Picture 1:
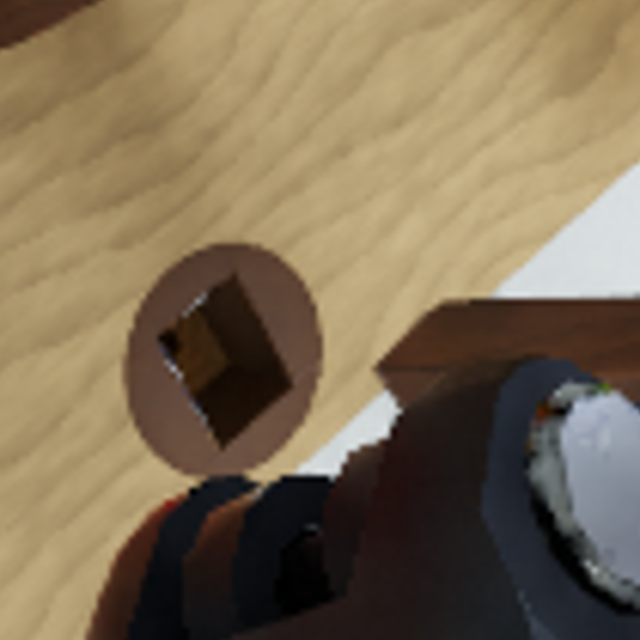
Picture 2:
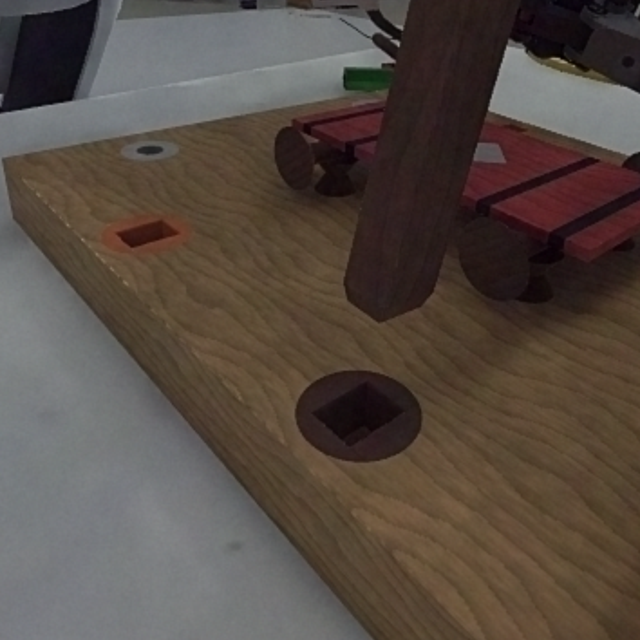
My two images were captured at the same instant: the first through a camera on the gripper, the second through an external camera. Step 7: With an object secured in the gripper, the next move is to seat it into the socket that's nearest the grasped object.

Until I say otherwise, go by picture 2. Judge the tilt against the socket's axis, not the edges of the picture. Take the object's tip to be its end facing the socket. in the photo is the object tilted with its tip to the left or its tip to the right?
left

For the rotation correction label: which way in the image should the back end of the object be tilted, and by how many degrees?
Left, 9°

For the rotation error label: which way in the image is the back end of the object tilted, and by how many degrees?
Right, 9°

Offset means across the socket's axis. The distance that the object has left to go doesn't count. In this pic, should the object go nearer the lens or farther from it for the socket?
Farther

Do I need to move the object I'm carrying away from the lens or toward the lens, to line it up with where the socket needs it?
I need to move it away from the lens.

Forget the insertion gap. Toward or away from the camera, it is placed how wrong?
Too much toward the camera

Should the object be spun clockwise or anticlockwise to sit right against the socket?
clockwise

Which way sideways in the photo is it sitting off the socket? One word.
right

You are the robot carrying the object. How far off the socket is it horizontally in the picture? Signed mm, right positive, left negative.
+3 mm

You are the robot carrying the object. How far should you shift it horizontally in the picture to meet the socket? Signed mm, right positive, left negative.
-3 mm

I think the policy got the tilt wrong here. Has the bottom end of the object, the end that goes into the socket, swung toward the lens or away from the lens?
toward
